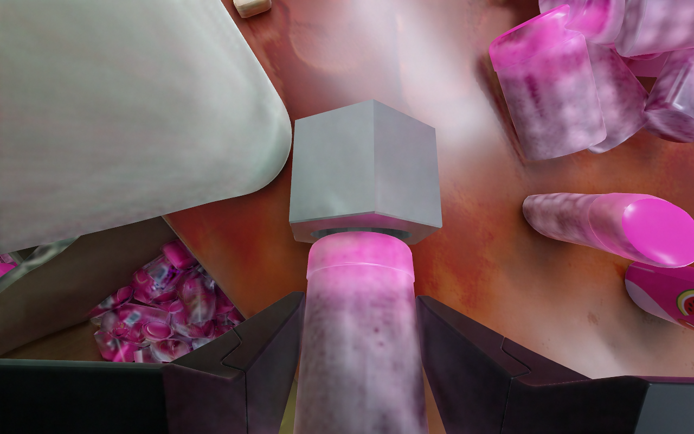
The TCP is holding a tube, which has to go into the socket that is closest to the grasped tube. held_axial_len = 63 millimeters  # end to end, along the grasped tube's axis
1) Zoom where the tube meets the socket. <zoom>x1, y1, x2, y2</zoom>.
<zoom>130, 74, 490, 434</zoom>
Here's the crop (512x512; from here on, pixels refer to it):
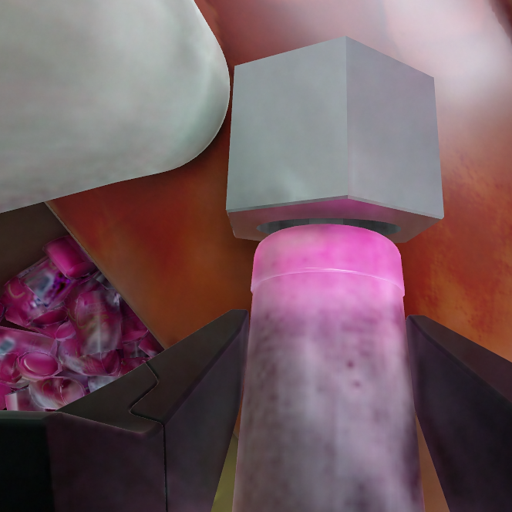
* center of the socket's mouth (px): (328, 229)
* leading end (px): (327, 241)
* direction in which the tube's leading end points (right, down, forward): [0.02, -0.80, 0.59]
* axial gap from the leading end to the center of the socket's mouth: 5 mm
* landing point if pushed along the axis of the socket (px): (327, 223)
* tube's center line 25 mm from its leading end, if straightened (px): (327, 341)
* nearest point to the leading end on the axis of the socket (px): (328, 246)
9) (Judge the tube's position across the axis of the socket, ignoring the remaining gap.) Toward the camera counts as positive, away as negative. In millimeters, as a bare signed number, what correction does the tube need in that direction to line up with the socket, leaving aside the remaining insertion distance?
-7
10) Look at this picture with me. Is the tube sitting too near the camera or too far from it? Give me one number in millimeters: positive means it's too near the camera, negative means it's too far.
+7 mm
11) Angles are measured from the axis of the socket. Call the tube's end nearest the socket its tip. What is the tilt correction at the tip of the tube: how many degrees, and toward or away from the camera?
21° toward the camera
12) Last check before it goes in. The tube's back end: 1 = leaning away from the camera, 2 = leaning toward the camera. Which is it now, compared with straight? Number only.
2
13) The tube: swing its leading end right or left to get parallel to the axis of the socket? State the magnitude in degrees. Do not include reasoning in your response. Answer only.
0°
